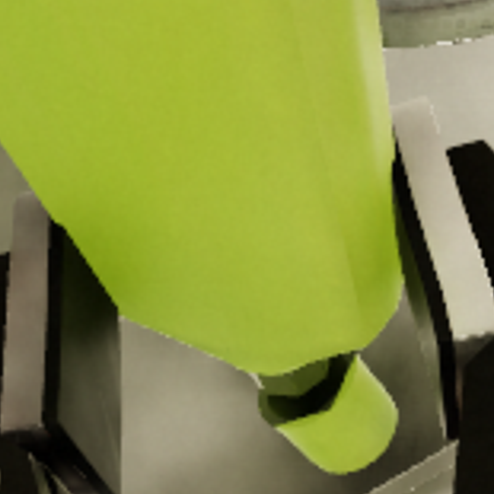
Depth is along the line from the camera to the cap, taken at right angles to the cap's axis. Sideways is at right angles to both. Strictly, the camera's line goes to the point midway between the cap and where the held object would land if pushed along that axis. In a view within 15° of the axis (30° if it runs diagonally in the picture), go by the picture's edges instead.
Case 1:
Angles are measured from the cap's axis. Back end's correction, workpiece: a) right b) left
b

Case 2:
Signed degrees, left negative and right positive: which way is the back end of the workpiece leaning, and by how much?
+10°

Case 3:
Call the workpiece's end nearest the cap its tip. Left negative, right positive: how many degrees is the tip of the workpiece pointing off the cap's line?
-10°

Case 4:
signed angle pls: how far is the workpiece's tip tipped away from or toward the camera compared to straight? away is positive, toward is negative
+25°

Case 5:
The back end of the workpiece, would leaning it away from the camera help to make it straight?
Yes

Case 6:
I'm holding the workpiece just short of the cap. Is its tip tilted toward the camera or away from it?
Away from the camera.
